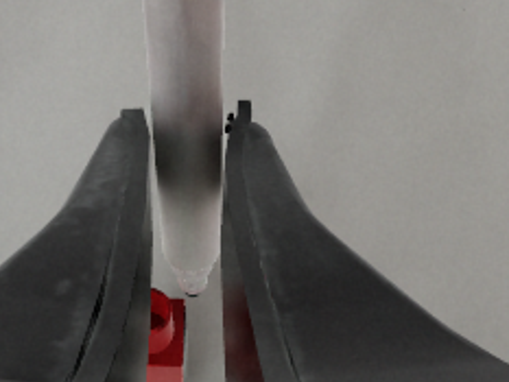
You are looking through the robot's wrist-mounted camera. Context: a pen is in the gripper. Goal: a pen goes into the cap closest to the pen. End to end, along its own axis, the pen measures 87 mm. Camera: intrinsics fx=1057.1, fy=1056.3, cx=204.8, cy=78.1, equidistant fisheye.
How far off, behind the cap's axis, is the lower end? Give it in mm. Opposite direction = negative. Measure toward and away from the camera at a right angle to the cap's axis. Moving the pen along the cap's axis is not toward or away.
2.3
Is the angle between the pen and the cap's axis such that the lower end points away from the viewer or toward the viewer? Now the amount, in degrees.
5° toward
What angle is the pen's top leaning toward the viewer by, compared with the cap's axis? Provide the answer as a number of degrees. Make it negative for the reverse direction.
-5
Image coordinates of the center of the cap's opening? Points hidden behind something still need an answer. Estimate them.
[145, 310]
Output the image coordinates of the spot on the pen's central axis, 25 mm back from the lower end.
[190, 216]
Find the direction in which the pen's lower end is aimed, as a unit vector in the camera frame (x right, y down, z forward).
[0.01, 0.63, 0.78]
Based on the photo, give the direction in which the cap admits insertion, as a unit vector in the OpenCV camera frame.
[-0.01, 0.56, 0.83]
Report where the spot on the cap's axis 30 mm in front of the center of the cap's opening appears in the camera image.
[136, 235]
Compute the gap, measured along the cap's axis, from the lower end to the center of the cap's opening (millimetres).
1.3
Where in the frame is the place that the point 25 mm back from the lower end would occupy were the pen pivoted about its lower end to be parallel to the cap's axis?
[192, 229]
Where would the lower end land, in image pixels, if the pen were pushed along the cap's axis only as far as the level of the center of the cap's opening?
[192, 294]
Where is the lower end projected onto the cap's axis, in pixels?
[145, 307]
